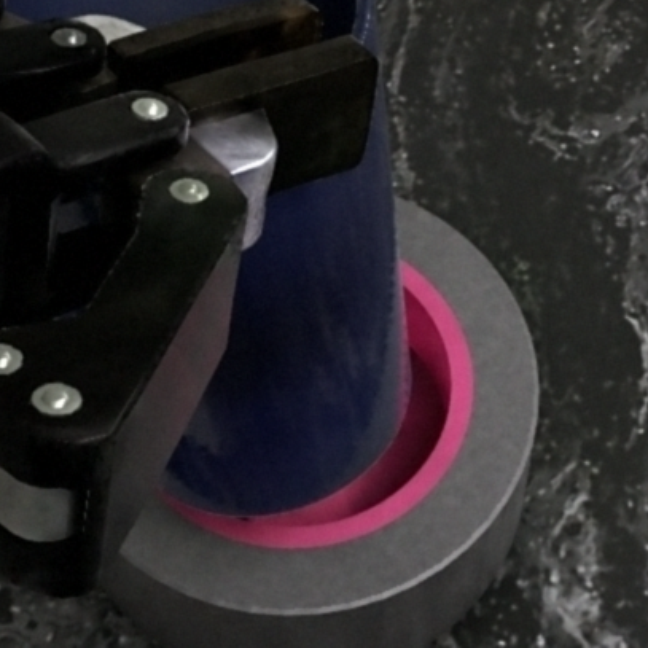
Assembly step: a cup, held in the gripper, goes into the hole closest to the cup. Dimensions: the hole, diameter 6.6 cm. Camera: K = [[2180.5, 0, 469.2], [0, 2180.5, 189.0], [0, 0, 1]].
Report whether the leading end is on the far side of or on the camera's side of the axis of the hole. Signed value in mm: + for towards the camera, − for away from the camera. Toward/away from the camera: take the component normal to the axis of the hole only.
8.6

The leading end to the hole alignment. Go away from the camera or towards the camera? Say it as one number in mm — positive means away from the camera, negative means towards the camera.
8.6

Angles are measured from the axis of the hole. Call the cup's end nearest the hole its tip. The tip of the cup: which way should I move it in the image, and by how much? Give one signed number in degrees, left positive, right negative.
9°

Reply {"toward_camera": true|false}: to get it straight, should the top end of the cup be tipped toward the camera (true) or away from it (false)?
{"toward_camera": true}

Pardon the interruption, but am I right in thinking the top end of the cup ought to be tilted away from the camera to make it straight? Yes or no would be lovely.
No

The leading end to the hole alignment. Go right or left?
Right
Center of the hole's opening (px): [295, 382]
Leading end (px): [268, 399]
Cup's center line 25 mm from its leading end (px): [244, 323]
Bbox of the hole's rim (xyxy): [138, 248, 450, 525]
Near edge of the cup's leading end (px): [269, 519]
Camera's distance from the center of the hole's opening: 46.4 cm
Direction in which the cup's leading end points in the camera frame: [0.12, 0.67, 0.73]
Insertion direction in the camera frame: [-0.05, 0.53, 0.84]
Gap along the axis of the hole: 9.9 mm
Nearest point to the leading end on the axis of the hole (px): [294, 360]
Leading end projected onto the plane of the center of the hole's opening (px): [269, 420]
